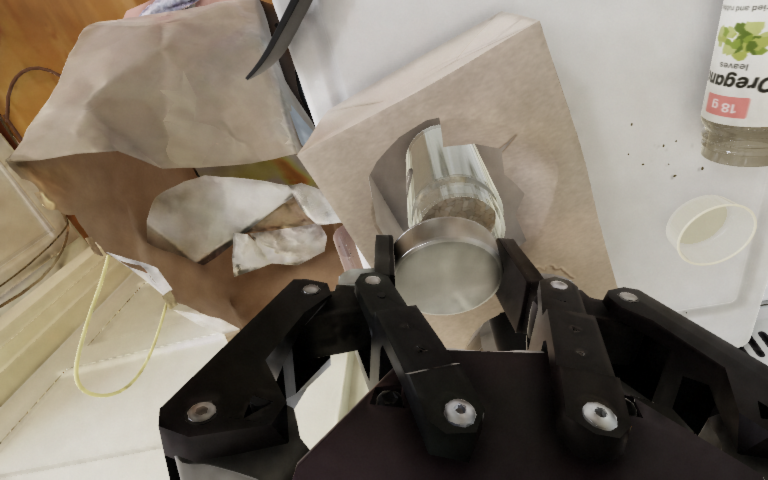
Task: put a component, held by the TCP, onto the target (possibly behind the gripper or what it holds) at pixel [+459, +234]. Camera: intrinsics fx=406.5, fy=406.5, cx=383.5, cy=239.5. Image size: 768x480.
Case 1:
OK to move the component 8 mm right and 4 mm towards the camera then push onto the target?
Not yet. Tilt the component's rear end 9° towards the camera, pivoting on its leading end. Then make that move, and slide it straight on.
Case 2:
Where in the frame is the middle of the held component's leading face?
(443, 258)
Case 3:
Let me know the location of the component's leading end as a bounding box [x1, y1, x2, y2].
[389, 215, 497, 294]
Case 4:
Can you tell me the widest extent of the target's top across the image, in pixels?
92 px
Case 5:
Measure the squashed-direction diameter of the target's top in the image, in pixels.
76 px
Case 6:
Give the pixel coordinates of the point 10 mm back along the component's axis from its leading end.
(446, 275)
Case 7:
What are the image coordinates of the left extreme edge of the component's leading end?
(391, 268)
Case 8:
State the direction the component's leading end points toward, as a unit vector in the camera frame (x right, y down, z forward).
[-0.01, -0.66, 0.76]
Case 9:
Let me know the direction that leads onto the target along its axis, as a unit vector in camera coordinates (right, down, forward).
[0.03, -0.53, 0.85]
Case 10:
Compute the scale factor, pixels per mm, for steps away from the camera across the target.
2.0
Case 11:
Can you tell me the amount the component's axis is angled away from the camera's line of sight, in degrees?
44°
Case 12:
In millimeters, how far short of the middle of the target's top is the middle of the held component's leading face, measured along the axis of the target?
9 mm
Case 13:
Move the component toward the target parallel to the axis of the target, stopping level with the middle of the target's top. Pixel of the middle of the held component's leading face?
(441, 246)
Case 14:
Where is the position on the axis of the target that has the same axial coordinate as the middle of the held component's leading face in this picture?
(461, 245)
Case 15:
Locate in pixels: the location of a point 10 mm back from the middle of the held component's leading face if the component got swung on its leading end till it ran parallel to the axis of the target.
(445, 272)
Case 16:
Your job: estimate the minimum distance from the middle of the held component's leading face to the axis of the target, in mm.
10 mm
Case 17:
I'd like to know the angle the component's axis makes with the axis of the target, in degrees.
9°
